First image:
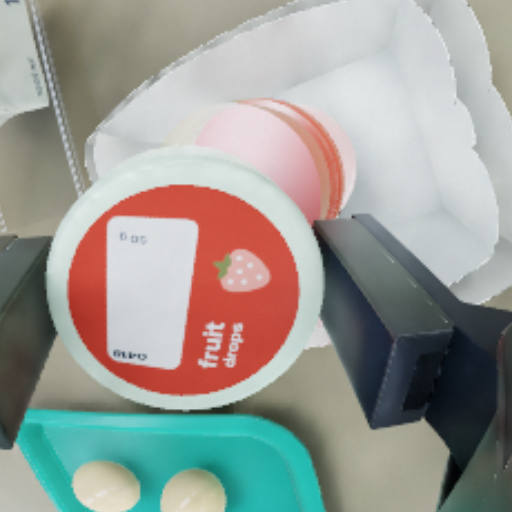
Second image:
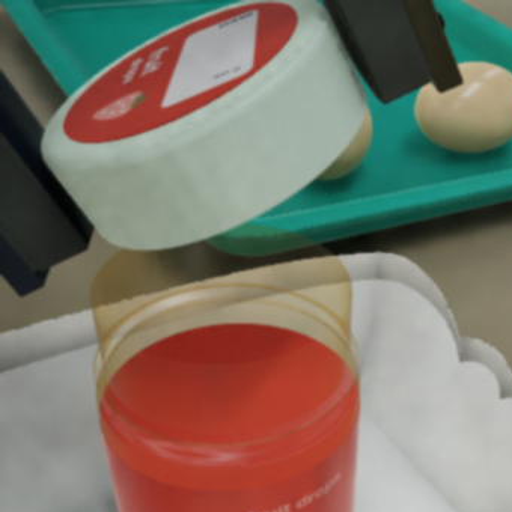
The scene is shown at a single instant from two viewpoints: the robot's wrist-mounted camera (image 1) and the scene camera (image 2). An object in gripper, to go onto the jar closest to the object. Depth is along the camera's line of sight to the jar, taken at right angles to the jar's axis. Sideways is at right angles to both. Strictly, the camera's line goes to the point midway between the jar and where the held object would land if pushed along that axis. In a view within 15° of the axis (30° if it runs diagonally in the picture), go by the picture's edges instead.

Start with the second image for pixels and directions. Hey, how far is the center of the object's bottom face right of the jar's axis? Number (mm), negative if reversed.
3.0
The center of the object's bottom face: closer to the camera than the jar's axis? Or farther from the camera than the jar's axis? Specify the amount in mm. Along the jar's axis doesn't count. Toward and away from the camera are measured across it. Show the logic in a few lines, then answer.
The second image: leading end at (232, 155), jar at (226, 284)
The first image: leading end at (185, 268), jar at (229, 195)
Let g be the gap along the axis, d the offset away from the second image's camera, and s the offset to the right in the second image
s ≈ 3.0 mm
In the second image it looks 24.0 mm out along the axis: 0.83 g + 0.56 d - 0.01 s = 24.0
In the first image it looks 10.6 mm across the axis (down is positive): 0.89 d - 0.46 s = 10.6
Solving: g = 19.9 mm, d = 13.5 mm
Answer: farther, 13.5 mm
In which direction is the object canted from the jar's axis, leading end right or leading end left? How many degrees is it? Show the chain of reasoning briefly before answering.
Leading end at (232, 155)
10 mm back along its center line: (203, 108)
If it were straight, that would be at (229, 103)
The difference has a component of 25.7 px left
At about 5.84 px/mm, that's 25.7 / 5.84 = 4.4 mm
Its tail end leans asin(4.4 / 10) = 26° that way, so its leading end points right
Answer: right, 26 degrees
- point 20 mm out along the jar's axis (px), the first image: (196, 211)
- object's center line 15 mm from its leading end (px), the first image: (184, 297)
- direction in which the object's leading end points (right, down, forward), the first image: [-0.01, -0.34, 0.94]
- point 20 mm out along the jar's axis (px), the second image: (218, 189)
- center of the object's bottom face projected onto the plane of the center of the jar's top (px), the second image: (238, 246)
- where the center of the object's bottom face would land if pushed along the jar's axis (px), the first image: (218, 244)
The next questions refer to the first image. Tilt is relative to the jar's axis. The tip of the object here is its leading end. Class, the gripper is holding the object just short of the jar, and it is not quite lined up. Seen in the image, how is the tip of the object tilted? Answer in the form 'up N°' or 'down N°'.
up 15°
